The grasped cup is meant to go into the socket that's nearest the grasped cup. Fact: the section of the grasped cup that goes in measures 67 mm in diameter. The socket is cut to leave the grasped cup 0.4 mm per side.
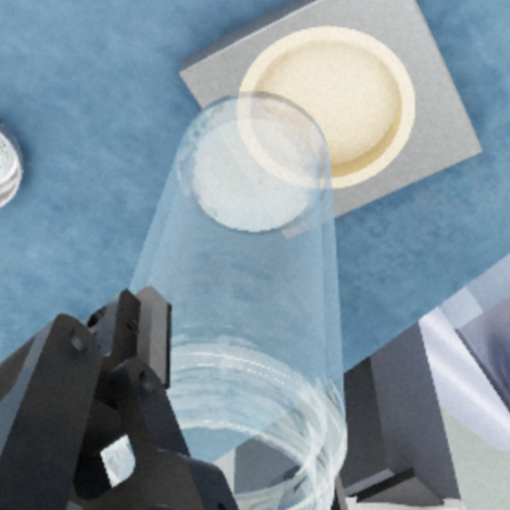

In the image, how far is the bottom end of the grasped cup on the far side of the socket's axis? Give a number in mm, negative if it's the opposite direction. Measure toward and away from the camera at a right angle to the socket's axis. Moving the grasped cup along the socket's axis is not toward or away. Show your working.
Leading end at [254, 159], socket at [326, 111]
Gap along the axis ≈ 7.0 mm
Pushed straight in, it lands at [254, 152]
Its miss has a component of 34.7 px farther from the camera
Scale that way ≈ 2.01 px/mm
Offset = 34.7 / 2.01 = 17.3 mm
Answer: 17.3
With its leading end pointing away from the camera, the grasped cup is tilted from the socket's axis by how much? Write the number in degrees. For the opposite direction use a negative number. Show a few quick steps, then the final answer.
If it were straight, the grasped cup would be seen about 28° from end-on
It's seen about 26° from end-on
Its rear end leans 28 - 26 = 2° closer to the camera, so its leading end points farther from the camera
Answer: 2
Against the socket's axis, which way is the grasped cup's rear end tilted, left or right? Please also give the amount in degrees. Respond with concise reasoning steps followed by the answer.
Leading end at [254, 159]
50 mm back along its center line: [247, 215]
If it were straight, that would be at [254, 219]
The difference has a component of 6.2 px left
At about 2.58 px/mm, that's 6.2 / 2.58 = 2.4 mm
Its rear end leans asin(2.4 / 50) = 3° that way, so its leading end points right
Answer: Left, 3°
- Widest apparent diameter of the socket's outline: 153 px
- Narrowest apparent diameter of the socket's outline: 138 px
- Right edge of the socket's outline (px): [402, 106]
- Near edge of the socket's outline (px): [321, 39]
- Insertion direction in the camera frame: [0.00, -0.60, 0.80]
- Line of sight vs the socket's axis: 24°
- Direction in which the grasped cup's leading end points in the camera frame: [0.05, -0.57, 0.82]
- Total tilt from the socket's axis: 4°
